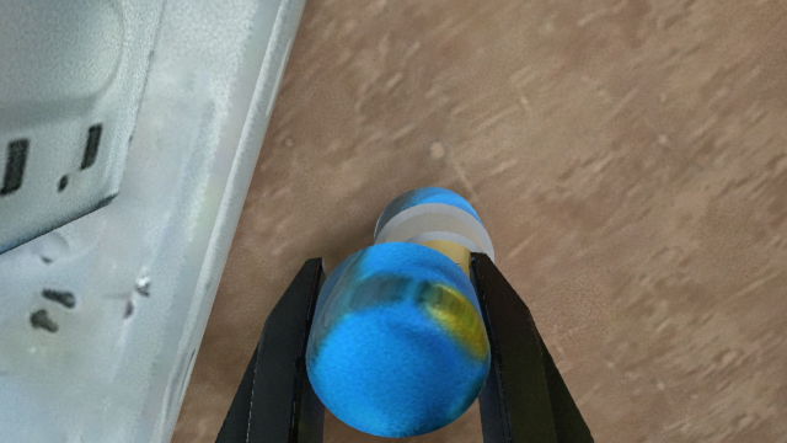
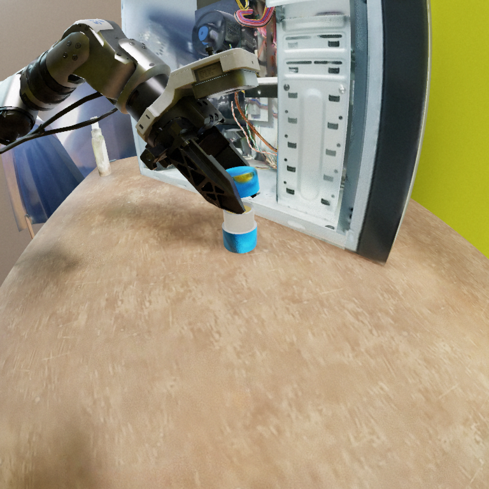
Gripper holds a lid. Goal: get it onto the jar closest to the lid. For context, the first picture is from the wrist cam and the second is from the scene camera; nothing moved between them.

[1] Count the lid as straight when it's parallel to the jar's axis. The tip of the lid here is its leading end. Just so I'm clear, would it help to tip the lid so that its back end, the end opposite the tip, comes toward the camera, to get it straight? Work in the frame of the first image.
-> Yes
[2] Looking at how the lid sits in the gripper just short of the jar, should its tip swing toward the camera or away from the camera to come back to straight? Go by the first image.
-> Its tip should swing 7° away from the camera.
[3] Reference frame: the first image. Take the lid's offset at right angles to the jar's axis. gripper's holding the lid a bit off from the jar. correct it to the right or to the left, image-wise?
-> to the right
